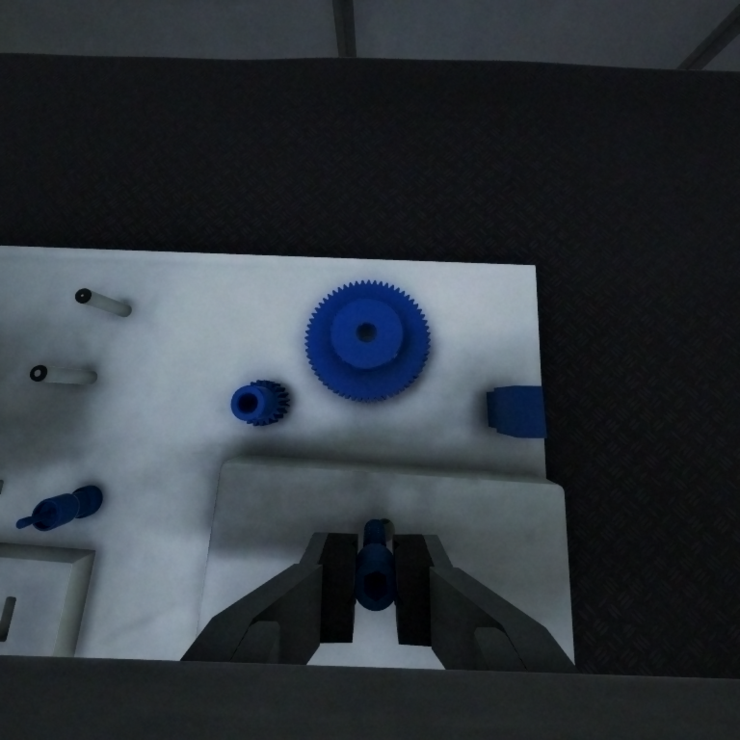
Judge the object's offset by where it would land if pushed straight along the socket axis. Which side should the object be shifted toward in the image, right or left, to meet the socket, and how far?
Right, 4 mm
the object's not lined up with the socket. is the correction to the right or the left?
to the right
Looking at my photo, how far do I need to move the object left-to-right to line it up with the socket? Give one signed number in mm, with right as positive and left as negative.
+4 mm
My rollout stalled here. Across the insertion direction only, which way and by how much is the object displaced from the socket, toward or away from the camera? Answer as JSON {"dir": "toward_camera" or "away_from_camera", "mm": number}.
{"dir": "toward_camera", "mm": 4}
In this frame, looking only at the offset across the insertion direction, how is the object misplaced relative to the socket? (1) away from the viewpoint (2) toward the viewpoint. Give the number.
2
